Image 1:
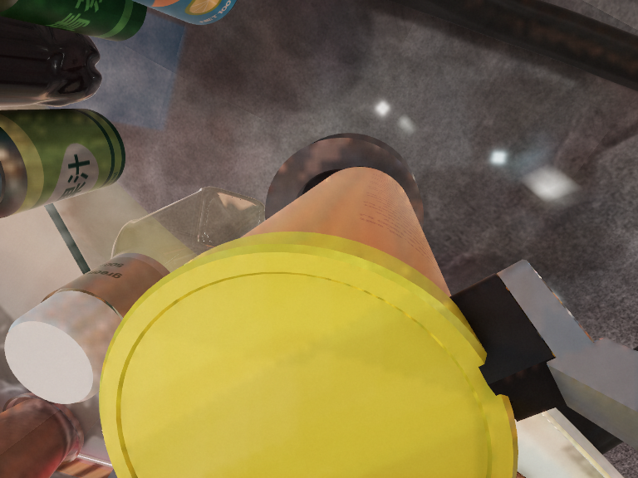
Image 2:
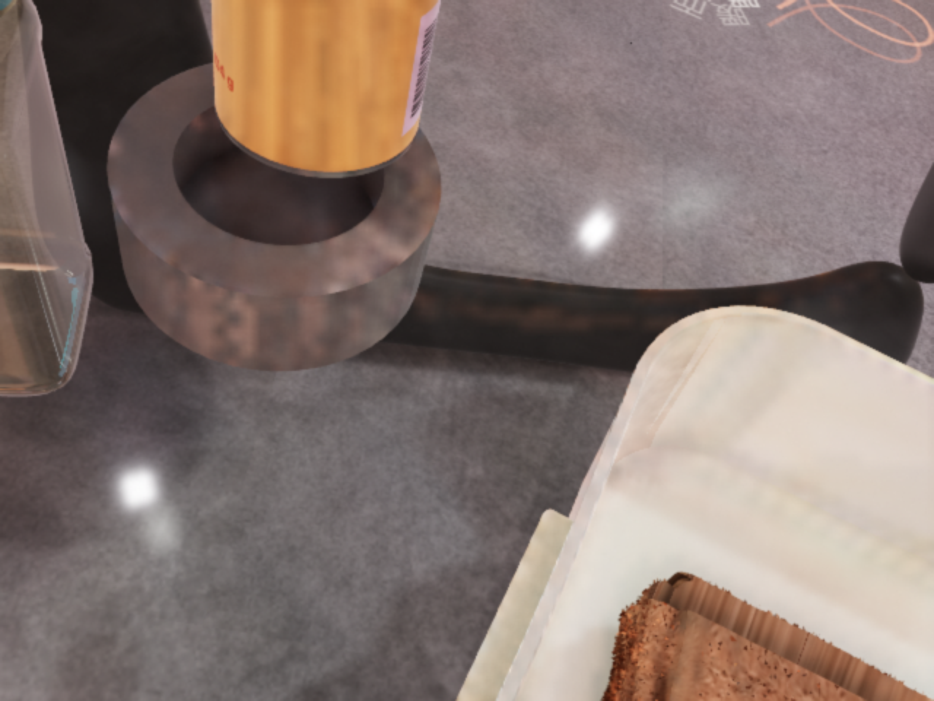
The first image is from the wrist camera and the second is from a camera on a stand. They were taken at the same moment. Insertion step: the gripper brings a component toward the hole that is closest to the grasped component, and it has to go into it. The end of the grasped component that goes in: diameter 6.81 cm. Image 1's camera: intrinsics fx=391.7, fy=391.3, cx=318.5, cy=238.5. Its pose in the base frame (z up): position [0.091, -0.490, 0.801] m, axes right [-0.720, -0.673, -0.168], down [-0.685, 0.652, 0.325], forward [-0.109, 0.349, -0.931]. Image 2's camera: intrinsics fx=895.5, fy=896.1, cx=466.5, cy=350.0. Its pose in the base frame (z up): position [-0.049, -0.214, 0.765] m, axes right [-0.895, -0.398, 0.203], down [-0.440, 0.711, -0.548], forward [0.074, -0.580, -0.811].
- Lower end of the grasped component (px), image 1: [359, 218]
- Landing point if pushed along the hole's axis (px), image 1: [361, 212]
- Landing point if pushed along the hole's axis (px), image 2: [315, 148]

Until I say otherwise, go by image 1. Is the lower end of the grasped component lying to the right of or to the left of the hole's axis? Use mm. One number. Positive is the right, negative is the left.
11.2
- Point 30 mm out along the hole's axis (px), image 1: [336, 232]
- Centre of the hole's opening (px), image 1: [341, 219]
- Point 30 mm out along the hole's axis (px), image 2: [284, 97]
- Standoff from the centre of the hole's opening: 17.3 mm
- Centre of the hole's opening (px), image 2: [281, 165]

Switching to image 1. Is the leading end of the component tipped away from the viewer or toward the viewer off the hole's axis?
Away

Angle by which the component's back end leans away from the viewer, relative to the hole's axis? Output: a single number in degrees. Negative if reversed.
-5
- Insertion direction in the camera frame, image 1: [0.17, -0.32, 0.93]
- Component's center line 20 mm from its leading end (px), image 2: [322, 60]
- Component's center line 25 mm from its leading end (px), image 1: [356, 227]

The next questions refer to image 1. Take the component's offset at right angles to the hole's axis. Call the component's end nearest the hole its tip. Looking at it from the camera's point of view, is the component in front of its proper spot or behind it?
front

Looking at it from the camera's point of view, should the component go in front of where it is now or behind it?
behind
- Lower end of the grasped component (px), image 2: [318, 111]
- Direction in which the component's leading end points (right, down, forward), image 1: [0.16, -0.24, 0.96]

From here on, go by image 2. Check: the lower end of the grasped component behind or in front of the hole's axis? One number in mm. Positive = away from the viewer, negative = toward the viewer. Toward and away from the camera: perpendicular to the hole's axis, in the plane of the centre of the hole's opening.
9.7

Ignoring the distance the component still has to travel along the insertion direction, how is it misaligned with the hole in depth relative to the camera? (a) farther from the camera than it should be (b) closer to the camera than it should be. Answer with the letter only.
a

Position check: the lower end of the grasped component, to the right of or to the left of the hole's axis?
Right
